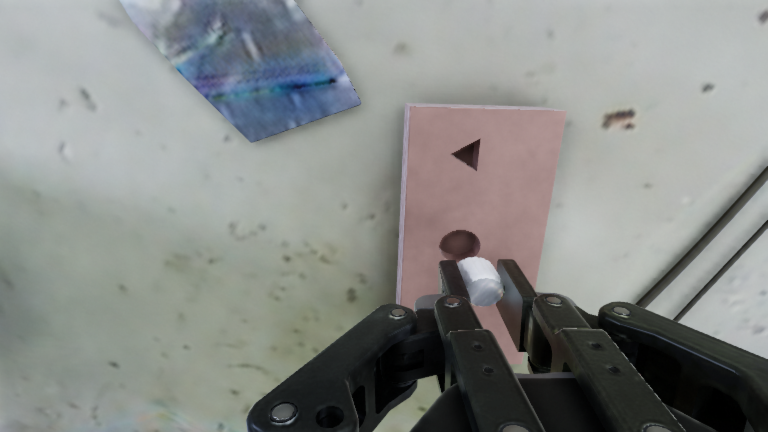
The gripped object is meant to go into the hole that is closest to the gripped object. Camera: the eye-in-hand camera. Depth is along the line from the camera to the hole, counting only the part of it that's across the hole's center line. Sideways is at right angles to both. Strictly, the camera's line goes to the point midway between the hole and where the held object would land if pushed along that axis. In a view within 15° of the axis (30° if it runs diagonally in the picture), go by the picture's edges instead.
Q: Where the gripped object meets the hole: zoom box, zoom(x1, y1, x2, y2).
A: zoom(430, 210, 530, 310)
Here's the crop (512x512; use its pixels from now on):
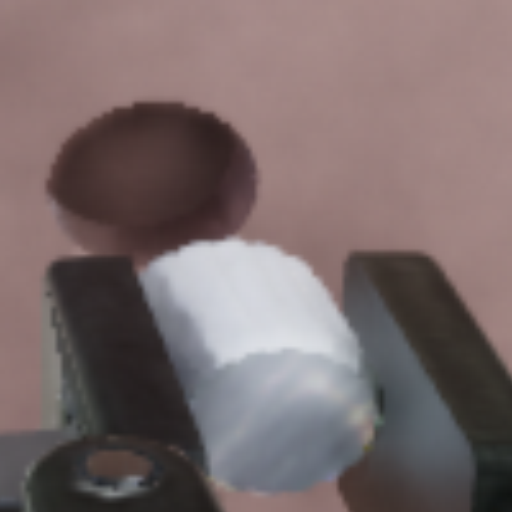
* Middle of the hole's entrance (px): (153, 187)
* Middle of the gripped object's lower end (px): (221, 324)
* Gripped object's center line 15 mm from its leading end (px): (272, 414)
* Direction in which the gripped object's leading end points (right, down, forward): [-0.05, -0.33, 0.94]
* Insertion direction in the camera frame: [-0.03, -0.33, 0.94]
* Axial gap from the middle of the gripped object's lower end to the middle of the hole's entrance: 25.0 mm
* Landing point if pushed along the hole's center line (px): (158, 204)
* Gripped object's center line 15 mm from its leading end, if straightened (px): (268, 414)
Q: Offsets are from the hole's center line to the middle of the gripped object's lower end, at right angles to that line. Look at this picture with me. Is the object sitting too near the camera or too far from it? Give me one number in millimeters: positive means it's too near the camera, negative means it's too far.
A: -1.9 mm
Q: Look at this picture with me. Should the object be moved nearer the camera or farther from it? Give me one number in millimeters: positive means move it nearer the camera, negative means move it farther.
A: +1.9 mm
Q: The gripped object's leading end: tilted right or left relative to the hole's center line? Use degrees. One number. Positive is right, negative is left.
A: -1
